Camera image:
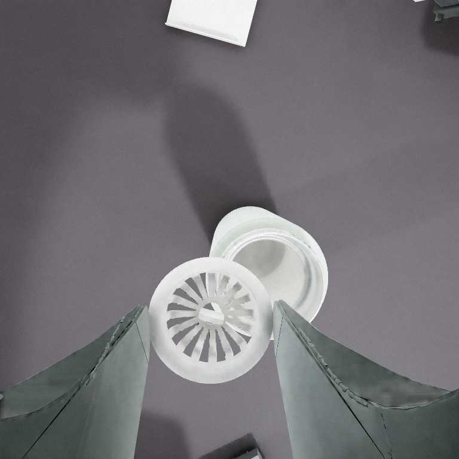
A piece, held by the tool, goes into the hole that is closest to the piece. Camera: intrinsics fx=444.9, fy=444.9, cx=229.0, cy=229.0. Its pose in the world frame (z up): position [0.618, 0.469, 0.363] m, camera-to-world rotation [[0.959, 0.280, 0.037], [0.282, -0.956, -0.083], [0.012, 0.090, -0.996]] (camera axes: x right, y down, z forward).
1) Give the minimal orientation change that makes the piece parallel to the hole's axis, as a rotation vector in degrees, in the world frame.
[7, 2, 0]

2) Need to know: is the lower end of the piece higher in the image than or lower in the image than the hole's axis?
Lower

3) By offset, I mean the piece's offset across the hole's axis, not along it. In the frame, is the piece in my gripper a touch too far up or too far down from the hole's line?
down

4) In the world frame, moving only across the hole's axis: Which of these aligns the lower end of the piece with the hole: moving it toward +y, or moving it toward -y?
+y

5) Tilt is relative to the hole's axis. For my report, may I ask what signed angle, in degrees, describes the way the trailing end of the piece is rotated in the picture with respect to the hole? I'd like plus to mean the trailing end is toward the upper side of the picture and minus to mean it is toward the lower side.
+8°

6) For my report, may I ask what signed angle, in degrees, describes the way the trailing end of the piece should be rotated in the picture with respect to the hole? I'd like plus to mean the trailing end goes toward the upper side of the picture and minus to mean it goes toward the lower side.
-8°

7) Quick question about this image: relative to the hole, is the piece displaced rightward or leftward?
It's displaced leftward.

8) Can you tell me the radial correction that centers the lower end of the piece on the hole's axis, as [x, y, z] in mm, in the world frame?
[24.0, 9.2, 0.0]
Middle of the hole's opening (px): (270, 286)
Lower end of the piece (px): (212, 312)
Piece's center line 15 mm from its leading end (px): (210, 319)
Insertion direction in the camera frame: [-0.01, -0.09, 1.00]

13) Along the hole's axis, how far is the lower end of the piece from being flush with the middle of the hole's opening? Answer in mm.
Can't tell exactly when looking along the axis: about 17 to 39 mm. A look from the side would settle it.
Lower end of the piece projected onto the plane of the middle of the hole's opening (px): (214, 291)
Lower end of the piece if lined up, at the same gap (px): (280, 307)
